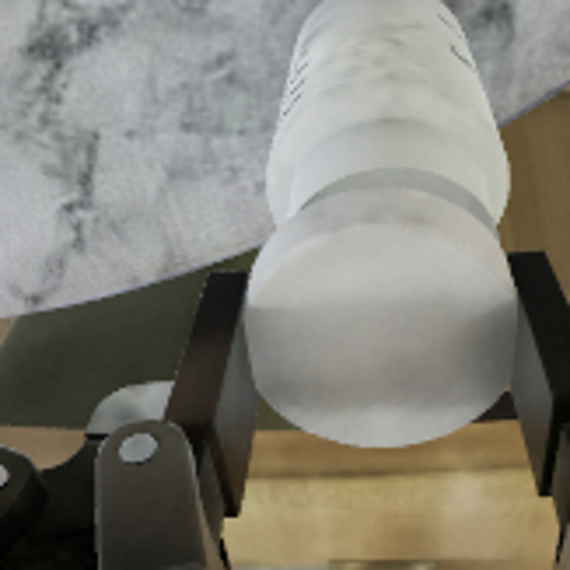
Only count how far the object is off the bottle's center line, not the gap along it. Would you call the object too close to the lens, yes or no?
No
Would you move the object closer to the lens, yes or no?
Yes
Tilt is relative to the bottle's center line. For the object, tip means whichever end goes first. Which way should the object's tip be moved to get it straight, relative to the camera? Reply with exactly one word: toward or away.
toward
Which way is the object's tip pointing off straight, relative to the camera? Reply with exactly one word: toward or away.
away
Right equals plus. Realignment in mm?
2.3 mm
